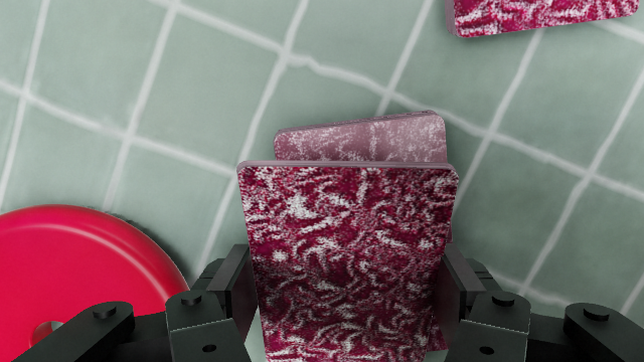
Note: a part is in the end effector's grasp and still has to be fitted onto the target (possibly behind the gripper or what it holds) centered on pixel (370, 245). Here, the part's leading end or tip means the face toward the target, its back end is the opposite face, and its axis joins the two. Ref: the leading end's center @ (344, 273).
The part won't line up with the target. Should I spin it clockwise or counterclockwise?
Spin it 6° counterclockwise.
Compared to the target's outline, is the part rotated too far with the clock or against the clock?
with
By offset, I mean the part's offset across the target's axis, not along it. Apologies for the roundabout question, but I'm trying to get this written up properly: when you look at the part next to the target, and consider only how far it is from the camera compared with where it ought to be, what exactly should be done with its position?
Move it closer to the camera
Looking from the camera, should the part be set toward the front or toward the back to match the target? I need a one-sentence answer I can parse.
It should be set toward the front.
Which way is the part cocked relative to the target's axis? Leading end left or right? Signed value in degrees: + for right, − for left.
5
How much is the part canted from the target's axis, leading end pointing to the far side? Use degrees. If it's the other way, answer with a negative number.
-24
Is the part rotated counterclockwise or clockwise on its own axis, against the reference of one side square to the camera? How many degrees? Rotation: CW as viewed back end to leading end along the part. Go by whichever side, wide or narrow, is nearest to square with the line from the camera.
0°
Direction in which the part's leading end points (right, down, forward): [0.04, -0.59, 0.81]
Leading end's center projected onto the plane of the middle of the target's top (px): (343, 252)
